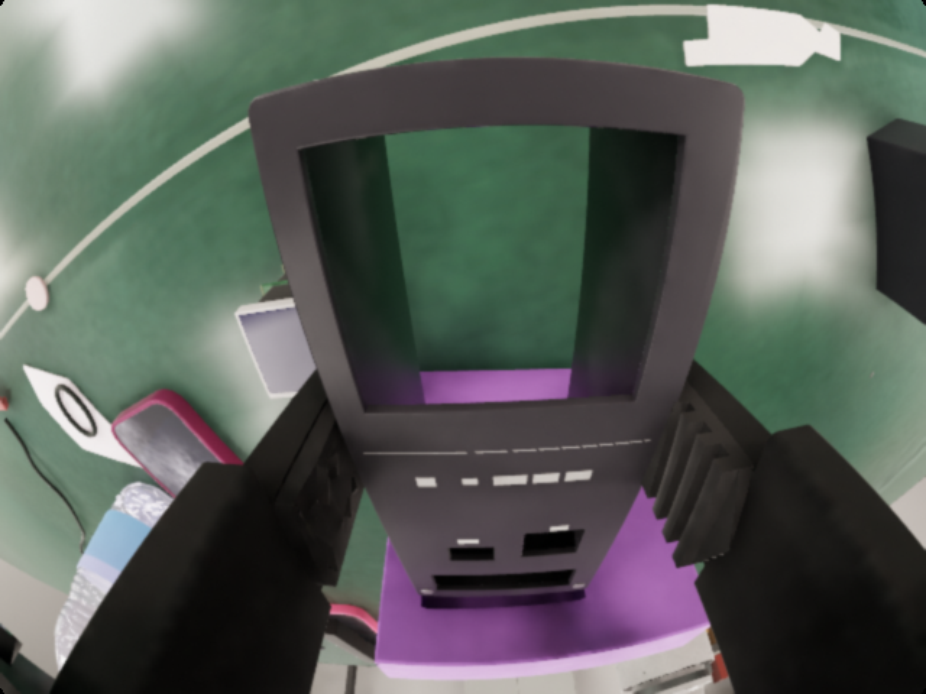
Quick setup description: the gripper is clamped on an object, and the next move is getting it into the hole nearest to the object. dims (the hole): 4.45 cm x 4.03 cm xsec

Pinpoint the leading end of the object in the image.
(500, 519)

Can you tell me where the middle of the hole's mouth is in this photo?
(499, 532)

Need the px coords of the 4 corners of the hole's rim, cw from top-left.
(428, 472), (557, 468), (586, 598), (420, 608)

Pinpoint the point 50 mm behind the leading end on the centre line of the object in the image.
(500, 374)

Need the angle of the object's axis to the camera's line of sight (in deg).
29°

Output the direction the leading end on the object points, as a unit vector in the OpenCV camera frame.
[0.07, 0.80, 0.59]

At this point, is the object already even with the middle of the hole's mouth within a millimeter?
no

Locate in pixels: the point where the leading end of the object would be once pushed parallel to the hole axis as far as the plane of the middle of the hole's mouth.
(498, 531)

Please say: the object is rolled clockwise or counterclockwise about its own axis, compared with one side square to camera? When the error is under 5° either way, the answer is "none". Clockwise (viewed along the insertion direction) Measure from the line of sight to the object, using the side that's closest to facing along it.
none

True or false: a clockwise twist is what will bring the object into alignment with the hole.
False

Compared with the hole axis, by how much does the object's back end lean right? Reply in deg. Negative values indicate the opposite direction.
-3

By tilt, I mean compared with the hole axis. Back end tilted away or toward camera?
toward

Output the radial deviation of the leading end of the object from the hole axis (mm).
1 mm

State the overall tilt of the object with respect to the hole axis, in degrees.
5°
